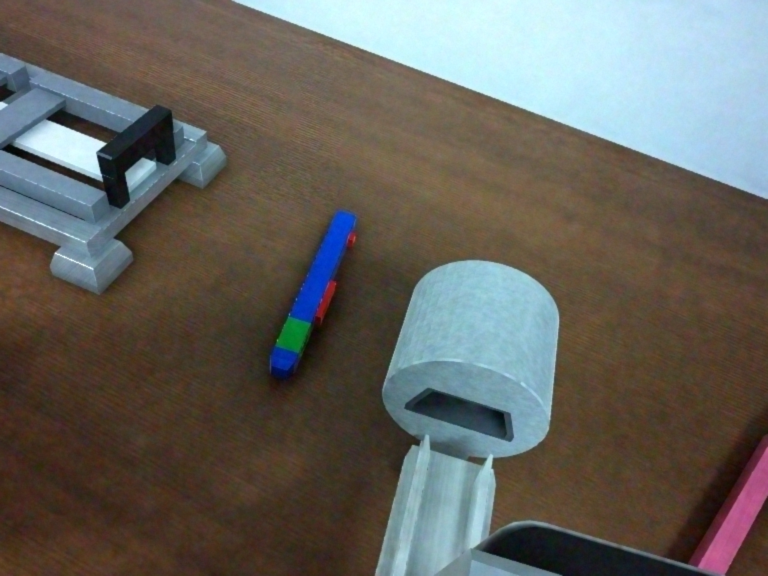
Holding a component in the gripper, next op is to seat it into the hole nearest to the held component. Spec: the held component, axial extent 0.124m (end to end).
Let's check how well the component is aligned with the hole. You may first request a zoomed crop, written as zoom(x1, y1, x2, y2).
zoom(330, 300, 590, 560)
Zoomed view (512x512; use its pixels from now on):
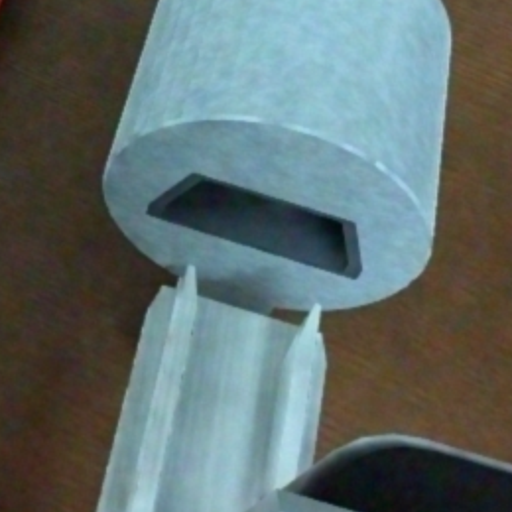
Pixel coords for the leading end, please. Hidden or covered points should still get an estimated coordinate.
(246, 299)
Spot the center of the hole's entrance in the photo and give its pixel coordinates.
(261, 222)
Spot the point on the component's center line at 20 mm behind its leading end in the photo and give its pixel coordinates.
(224, 417)
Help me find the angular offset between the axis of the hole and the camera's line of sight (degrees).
57
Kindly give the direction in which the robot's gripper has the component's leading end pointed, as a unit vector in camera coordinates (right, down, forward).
[0.25, -0.71, 0.66]
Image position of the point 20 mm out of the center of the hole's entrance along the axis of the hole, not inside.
(239, 330)
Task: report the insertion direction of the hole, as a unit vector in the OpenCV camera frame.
[0.26, -0.70, 0.66]
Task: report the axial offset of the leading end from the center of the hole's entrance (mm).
12.5
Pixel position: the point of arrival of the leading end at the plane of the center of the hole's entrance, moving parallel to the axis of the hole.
(259, 235)
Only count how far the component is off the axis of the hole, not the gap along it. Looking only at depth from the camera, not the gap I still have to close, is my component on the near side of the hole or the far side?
It's on the far side.
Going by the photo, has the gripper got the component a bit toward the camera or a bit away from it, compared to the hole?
A bit away from the camera, 3.8 mm.
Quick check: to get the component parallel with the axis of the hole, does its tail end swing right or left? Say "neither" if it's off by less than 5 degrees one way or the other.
neither
